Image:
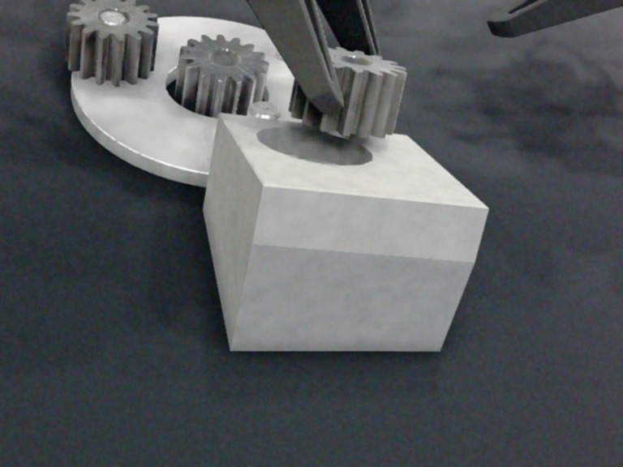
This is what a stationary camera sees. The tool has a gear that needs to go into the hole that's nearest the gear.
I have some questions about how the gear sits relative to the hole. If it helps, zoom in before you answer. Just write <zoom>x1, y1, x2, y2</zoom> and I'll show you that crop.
<zoom>220, 0, 460, 240</zoom>
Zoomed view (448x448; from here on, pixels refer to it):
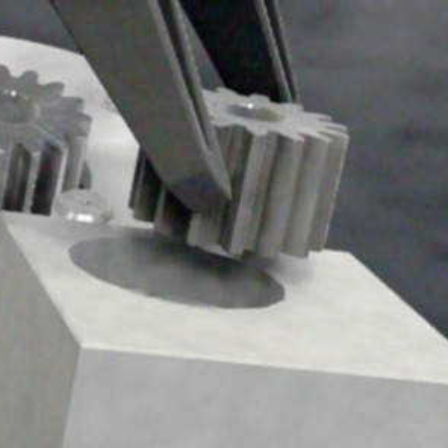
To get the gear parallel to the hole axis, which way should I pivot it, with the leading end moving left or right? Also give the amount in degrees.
0°
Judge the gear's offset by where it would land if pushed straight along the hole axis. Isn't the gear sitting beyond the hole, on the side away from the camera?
Yes
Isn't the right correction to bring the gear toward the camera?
Yes
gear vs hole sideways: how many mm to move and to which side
8 mm, left
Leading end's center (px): x=225, y=227
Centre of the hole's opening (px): x=177, y=271
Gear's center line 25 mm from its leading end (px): x=249, y=111
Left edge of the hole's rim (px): x=68, y=249
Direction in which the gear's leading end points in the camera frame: [-0.19, 0.92, 0.35]
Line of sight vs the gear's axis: 76°
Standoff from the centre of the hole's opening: 8 mm
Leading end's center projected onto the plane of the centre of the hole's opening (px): x=218, y=261
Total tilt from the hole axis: 1°
